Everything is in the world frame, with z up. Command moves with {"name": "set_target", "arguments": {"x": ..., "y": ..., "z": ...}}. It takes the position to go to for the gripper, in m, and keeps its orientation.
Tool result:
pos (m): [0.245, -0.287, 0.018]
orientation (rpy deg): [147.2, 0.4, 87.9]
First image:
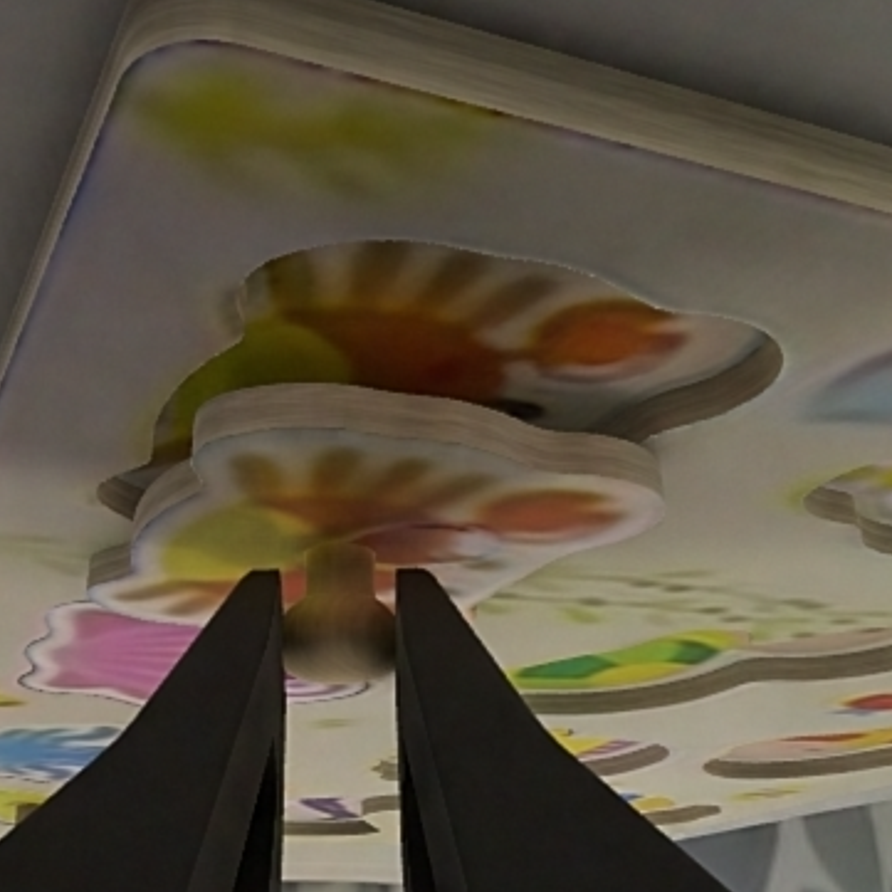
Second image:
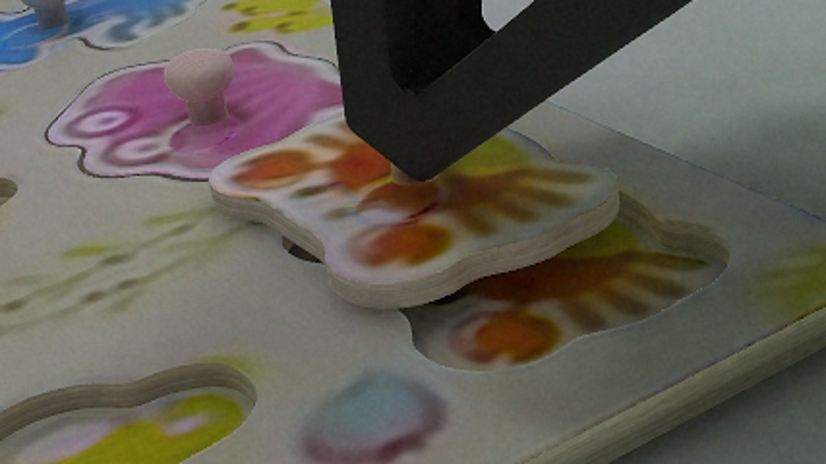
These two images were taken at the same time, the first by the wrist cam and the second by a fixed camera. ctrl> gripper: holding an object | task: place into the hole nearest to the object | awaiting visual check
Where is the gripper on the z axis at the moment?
0.018 m
